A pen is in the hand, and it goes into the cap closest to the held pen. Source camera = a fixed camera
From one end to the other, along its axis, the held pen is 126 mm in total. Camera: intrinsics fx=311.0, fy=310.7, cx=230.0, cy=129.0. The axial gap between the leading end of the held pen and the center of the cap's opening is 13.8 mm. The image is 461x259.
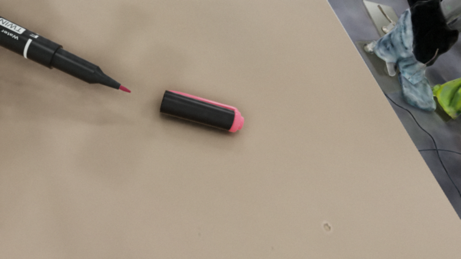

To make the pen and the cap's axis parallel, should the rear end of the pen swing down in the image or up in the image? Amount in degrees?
down, 10 degrees

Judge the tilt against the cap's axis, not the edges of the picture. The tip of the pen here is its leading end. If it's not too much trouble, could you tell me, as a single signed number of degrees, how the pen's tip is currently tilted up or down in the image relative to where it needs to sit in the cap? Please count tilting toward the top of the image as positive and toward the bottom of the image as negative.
-10°

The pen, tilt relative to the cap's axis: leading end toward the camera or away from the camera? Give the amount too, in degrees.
Unclear from this view: somewhere between 20 degrees toward and 9 degrees away. I'd look again from closer, or from another side.

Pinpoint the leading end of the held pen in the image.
[130, 92]

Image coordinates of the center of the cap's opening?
[162, 101]

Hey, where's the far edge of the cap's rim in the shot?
[162, 101]

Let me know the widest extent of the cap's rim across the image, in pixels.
19 px

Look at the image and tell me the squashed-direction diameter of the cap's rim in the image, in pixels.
1 px

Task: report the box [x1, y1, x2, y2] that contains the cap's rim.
[159, 91, 165, 110]

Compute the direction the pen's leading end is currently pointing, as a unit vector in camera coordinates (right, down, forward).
[0.87, 0.41, 0.28]

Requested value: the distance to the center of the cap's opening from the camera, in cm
14.4 cm

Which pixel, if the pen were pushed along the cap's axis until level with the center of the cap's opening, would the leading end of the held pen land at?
[162, 101]
